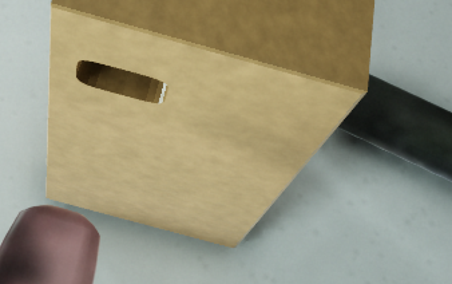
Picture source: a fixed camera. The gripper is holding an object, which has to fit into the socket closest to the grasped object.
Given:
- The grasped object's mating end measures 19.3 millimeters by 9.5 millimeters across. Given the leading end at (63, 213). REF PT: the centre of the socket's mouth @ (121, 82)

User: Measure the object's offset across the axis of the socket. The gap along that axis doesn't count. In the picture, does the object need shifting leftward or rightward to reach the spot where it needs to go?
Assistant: It needs shifting rightward.
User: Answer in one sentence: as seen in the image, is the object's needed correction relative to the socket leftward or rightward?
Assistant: Its needed correction is rightward.
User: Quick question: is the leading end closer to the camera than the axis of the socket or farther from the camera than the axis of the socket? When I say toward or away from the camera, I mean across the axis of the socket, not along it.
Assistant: Closer
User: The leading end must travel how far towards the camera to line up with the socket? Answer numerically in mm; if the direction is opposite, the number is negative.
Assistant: -5
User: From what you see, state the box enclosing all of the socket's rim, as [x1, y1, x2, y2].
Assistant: [76, 60, 167, 103]
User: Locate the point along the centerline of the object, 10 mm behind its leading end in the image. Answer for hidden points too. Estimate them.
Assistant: (47, 263)
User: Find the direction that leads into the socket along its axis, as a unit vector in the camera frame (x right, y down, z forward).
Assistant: [0.21, -0.83, 0.51]
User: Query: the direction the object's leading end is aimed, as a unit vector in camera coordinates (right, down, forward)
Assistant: [0.21, -0.83, 0.52]
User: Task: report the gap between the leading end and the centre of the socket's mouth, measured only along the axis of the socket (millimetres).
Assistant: 34 mm
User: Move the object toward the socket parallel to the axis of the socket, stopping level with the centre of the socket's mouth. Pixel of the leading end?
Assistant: (109, 66)
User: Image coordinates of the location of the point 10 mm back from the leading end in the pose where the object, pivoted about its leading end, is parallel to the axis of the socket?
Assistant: (47, 263)
